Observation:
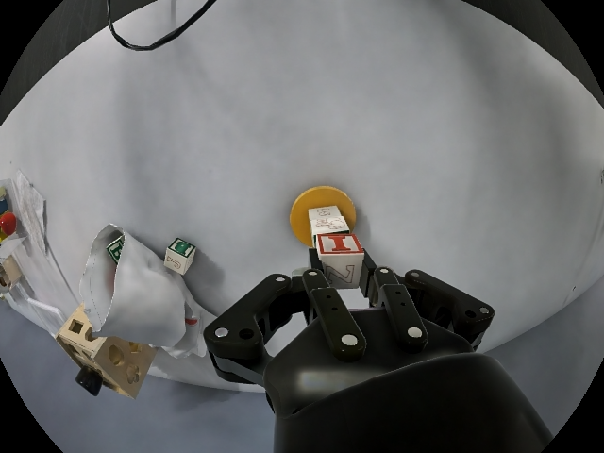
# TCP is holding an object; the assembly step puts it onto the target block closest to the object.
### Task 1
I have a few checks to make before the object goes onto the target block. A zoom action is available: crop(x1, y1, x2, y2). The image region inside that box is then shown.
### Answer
crop(290, 200, 390, 300)
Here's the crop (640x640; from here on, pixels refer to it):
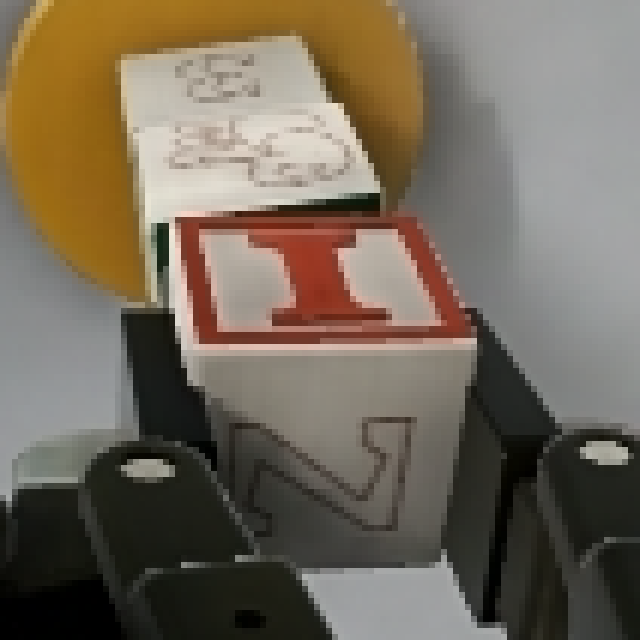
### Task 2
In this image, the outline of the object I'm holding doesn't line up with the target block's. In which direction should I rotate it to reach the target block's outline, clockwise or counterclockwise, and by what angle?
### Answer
Counterclockwise, 8°.
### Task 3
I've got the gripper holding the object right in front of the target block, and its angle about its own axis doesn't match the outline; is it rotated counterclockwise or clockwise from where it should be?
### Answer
It's rotated 8° clockwise from where it should be.
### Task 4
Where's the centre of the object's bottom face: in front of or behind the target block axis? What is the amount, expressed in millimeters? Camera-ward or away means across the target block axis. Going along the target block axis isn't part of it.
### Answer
2.4 mm in front
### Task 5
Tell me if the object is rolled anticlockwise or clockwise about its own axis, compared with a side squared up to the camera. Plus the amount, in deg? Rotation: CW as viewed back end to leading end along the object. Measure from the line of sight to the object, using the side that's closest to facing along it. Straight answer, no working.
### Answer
18 deg clockwise
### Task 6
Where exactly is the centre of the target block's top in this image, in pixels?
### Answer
(276, 308)
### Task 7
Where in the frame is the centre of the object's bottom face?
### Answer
(286, 323)
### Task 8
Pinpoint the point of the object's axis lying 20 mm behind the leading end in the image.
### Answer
(311, 413)
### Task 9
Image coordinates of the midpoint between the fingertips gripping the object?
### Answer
(293, 389)
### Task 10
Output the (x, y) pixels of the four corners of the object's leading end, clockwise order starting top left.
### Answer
(169, 213), (417, 211), (390, 421), (160, 426)
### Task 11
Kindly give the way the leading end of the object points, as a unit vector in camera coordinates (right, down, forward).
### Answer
[-0.02, -0.41, 0.91]
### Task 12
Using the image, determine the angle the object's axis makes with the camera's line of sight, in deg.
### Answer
32
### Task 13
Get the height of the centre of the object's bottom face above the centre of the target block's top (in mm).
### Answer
7.9
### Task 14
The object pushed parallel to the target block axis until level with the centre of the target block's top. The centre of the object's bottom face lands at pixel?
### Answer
(277, 291)
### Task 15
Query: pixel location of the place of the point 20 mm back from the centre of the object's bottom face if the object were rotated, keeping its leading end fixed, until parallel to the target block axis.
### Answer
(311, 413)
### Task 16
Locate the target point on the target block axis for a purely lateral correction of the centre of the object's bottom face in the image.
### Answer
(284, 340)
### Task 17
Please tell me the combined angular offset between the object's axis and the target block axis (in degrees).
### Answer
0
